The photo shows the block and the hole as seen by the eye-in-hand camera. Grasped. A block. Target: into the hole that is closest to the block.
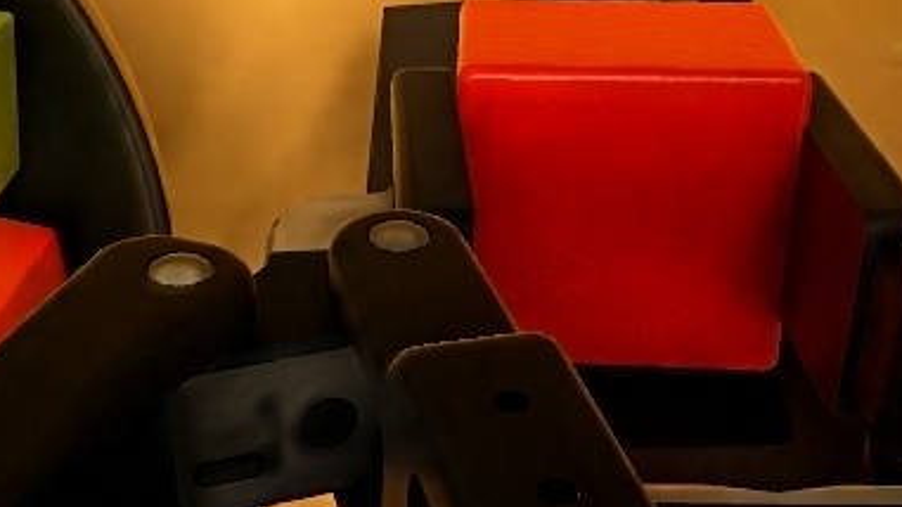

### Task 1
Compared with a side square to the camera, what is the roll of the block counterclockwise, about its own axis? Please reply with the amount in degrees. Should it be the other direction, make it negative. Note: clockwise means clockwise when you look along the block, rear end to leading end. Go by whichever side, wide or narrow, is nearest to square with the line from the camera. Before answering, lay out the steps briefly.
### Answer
Across its leading end, its midline runs from (453, 307) to (757, 318)
Square to the camera, that would run from (454, 299) to (759, 327)
So it's rolled about 6° counterclockwise
Answer: +6
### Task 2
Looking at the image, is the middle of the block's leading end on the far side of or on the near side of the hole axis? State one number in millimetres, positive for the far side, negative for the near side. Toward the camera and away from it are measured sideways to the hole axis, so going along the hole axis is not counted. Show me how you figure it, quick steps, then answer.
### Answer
Leading end at (603, 313), hole at (600, 351)
Gap along the axis ≈ 6.8 mm
Pushed straight in, it lands at (604, 352)
Its miss has a component of 1.3 px to the near side
Scale that way ≈ 5.98 px/mm
Offset = 1.3 / 5.98 = 0.2 mm
Answer: -0.2
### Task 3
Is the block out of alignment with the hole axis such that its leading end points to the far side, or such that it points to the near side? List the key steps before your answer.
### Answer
Leading end at (603, 313)
30 mm back along its center line: (620, 77)
If it were straight, that would be at (599, 113)
The difference has a component of 44.8 px to the far side
At about 5.47 px/mm, that's 44.8 / 5.47 = 8.2 mm
Its rear end leans asin(8.2 / 30) = 16° that way, so its leading end points to the near side
Answer: near side
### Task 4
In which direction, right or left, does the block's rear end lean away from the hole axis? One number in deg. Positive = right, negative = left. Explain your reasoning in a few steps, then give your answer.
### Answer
Leading end at (603, 313)
30 mm back along its center line: (620, 77)
If it were straight, that would be at (599, 113)
The difference has a component of 22.6 px right
At about 9.33 px/mm, that's 22.6 / 9.33 = 2.4 mm
Its rear end leans asin(2.4 / 30) = 5° that way, so its leading end points left
Answer: +5
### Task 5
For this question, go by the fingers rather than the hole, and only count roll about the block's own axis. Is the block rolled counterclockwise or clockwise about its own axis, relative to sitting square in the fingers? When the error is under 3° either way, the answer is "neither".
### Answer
clockwise
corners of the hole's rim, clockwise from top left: (434, 272), (754, 258), (795, 444), (428, 454)
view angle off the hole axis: 43°
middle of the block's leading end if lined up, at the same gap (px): (599, 311)
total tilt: 17°
